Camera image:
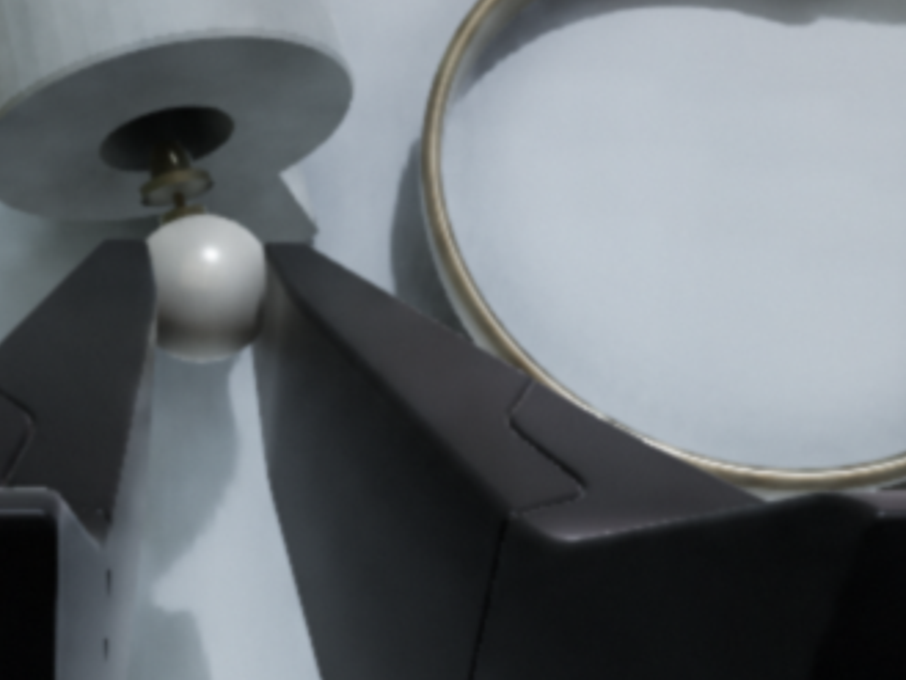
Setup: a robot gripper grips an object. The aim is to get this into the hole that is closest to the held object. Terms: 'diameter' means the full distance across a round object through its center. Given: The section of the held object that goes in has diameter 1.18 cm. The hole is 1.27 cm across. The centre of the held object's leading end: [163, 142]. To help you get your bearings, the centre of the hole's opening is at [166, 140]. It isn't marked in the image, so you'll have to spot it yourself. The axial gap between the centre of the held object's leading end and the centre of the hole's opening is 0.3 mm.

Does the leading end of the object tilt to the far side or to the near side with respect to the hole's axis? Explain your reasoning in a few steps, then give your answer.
Leading end at [163, 142]
20 mm back along its center line: [219, 353]
If it were straight, that would be at [213, 349]
The difference has a component of 7.0 px to the far side
At about 3.03 px/mm, that's 7.0 / 3.03 = 2.3 mm
Its rear end leans asin(2.3 / 20) = 7° that way, so its leading end points to the near side
So: near side

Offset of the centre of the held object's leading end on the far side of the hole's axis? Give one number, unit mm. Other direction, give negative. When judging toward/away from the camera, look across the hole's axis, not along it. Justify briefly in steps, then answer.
Leading end at [163, 142], hole at [166, 140]
Gap along the axis ≈ 0.3 mm
Pushed straight in, it lands at [163, 139]
Its miss has a component of 2.1 px to the near side
Scale that way ≈ 4.67 px/mm
Offset = 2.1 / 4.67 = 0.4 mm
So: -0.4

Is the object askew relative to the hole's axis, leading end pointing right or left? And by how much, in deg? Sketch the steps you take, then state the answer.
Leading end at [163, 142]
20 mm back along its center line: [219, 353]
If it were straight, that would be at [213, 349]
The difference has a component of 4.8 px right
At about 11.6 px/mm, that's 4.8 / 11.6 = 0.4 mm
Its rear end leans asin(0.4 / 20) = 1° that way, so its leading end points left
So: left, 1°
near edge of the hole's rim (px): [159, 110]
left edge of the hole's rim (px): [99, 156]
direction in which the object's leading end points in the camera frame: [-0.24, -0.94, 0.25]
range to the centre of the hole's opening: 11.3 cm
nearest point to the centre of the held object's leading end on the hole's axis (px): [167, 143]
